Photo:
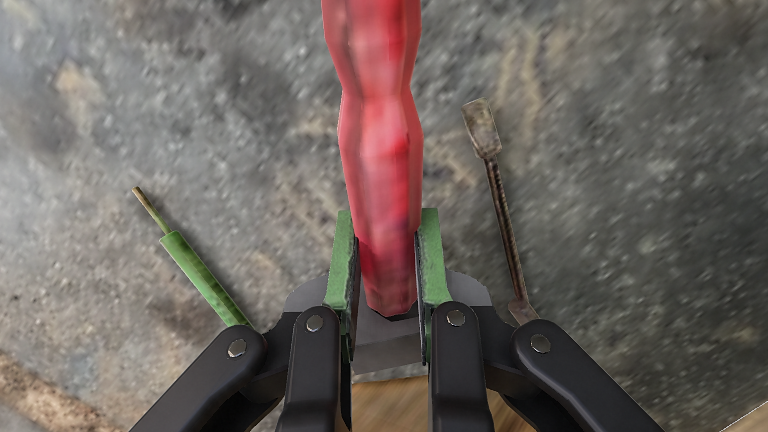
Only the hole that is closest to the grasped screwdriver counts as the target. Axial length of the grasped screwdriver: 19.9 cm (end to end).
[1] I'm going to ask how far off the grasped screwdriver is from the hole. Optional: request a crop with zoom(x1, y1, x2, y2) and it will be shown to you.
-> zoom(250, 120, 490, 360)
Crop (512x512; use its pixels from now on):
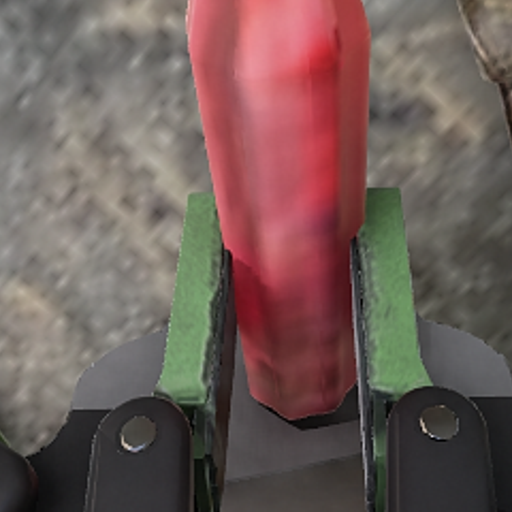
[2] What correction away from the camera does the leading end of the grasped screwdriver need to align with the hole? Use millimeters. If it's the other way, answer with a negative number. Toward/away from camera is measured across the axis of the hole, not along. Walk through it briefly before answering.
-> Leading end at x=302, y=373, hole at x=316, y=364
Gap along the axis ≈ 2.0 mm
Pushed straight in, it lands at x=303, y=377
Its miss has a component of 12.4 px toward the camera
Scale that way ≈ 4.21 px/mm
Offset = 12.4 / 4.21 = 2.9 mm
Answer: 2.9
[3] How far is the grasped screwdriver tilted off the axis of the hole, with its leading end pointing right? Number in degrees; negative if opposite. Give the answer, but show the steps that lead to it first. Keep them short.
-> Leading end at x=302, y=373
50 mm back along its center line: x=286, y=199
If it were straight, that would be at x=283, y=209
The difference has a component of 4.7 px right
At about 6.38 px/mm, that's 4.7 / 6.38 = 0.7 mm
Its tail end leans asin(0.7 / 50) = 1° that way, so its leading end points left
Answer: -1
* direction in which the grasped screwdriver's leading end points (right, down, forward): [0.07, 0.72, 0.69]
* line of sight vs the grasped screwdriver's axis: 32°
